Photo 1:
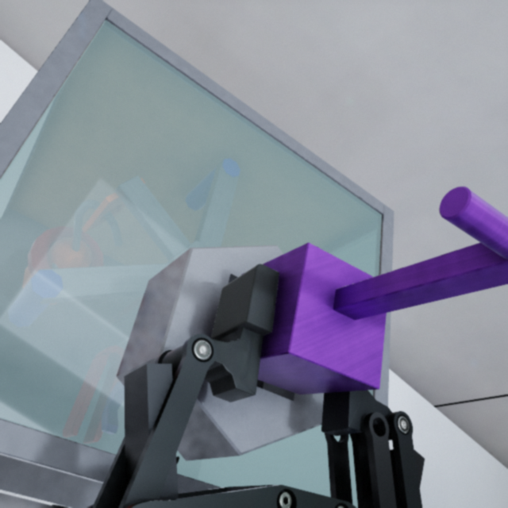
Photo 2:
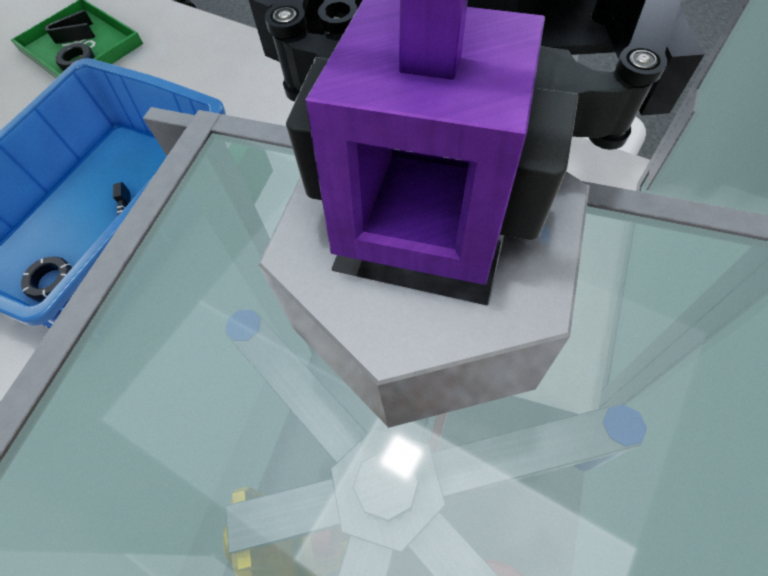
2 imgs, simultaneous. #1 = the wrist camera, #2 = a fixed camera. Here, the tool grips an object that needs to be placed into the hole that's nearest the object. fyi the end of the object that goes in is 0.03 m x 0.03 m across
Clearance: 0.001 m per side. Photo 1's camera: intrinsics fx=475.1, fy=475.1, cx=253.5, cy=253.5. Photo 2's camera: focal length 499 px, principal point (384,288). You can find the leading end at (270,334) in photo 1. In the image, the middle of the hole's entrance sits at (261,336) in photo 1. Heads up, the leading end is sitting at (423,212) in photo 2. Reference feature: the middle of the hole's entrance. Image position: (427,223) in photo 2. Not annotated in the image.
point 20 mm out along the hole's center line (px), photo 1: (302,320)
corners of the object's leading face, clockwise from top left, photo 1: (241,273), (314,307), (299,394), (218,366)
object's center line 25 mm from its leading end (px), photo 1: (321,320)
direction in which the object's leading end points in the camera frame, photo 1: [-0.54, 0.28, 0.80]
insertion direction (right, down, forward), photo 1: [-0.58, 0.36, 0.73]
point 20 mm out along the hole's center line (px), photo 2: (427,155)
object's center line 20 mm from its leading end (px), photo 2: (428,131)
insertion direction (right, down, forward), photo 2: [0.07, 0.48, 0.87]
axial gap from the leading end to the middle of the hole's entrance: 3.6 mm
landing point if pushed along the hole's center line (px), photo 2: (423,223)
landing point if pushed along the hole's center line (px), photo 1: (263,336)
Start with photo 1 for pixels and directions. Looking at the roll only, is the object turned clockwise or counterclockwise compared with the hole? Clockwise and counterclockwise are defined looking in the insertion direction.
counterclockwise
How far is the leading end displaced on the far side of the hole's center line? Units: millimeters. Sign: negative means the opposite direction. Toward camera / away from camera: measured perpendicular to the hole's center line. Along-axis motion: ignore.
0.8
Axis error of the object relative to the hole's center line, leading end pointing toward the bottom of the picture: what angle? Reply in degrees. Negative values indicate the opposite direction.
-4
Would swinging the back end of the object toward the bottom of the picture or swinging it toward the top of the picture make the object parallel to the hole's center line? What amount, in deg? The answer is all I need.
4° up
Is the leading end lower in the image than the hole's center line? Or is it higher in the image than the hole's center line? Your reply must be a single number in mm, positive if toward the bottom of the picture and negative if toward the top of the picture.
0.3
